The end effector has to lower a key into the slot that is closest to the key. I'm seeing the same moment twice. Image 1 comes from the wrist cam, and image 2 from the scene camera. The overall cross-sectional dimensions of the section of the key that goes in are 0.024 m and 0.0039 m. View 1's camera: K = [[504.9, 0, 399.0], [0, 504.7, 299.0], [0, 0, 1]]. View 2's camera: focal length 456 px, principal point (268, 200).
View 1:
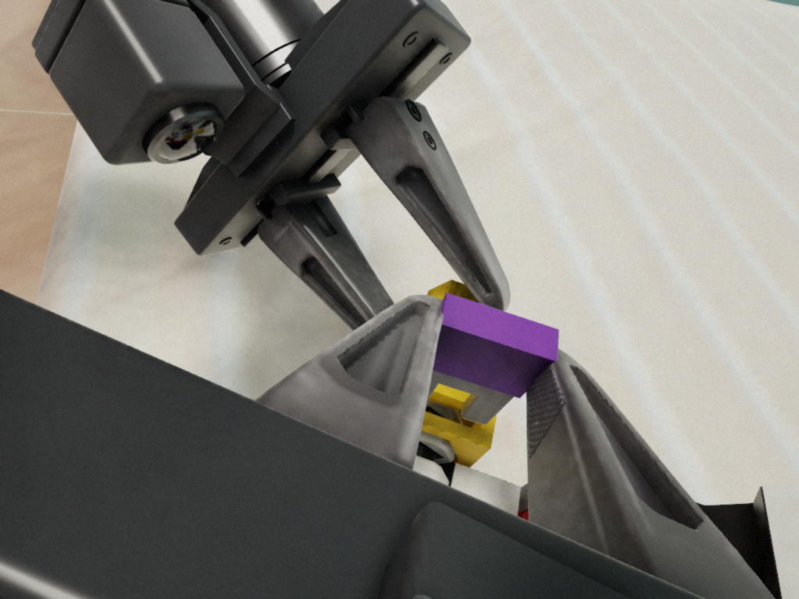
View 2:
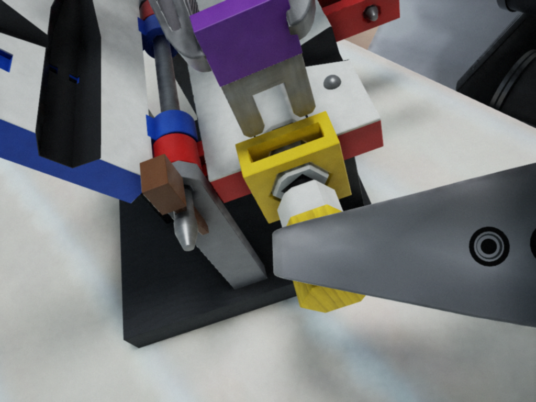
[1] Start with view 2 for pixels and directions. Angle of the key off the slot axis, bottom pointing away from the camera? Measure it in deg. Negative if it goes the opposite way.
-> -1

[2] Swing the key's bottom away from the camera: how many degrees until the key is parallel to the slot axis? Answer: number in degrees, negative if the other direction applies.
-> 1

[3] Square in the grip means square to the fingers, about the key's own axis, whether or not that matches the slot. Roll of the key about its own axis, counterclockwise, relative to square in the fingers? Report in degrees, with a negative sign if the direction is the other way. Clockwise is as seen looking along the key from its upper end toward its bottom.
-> 7

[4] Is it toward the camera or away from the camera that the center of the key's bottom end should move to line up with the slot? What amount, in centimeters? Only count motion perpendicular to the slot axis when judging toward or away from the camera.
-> 0.37 cm toward

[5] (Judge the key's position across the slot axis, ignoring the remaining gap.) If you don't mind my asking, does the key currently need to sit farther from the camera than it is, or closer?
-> closer

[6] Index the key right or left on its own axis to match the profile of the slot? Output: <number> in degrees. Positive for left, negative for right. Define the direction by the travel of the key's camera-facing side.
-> 2
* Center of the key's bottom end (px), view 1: (440, 408)
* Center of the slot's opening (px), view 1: (440, 405)
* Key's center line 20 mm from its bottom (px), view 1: (464, 375)
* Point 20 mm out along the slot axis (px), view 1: (464, 372)
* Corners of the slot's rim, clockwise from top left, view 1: (401, 380), (484, 410), (481, 430), (395, 399)
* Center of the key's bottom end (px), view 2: (280, 123)
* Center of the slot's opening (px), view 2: (284, 142)
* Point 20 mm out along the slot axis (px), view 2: (268, 98)
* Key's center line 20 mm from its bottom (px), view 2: (262, 75)
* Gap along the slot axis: 0.50 cm
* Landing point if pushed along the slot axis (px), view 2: (284, 133)
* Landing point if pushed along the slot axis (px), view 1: (435, 416)

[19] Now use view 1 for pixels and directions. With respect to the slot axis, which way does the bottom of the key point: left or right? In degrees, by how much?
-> 0 deg
